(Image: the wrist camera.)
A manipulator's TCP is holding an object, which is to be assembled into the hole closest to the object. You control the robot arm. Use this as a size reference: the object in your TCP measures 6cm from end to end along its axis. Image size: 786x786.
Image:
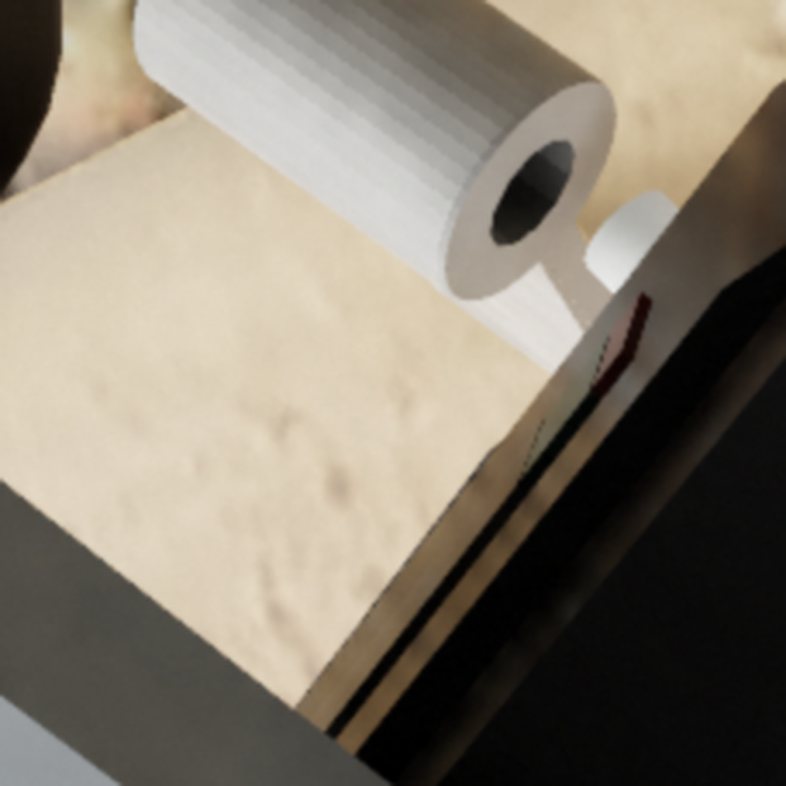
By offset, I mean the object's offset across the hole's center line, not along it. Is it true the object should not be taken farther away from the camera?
Yes

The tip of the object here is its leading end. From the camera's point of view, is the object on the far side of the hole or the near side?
The far side

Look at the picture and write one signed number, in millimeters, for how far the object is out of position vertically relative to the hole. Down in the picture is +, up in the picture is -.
-2 mm

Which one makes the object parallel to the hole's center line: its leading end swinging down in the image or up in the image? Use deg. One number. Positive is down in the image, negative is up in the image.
10

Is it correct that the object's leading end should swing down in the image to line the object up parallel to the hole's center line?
yes
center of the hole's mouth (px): (533, 193)
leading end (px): (624, 229)
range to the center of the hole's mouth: 17.2 cm
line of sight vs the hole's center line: 67°
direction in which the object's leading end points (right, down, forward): [-0.69, -0.69, 0.21]
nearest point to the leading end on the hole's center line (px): (592, 235)
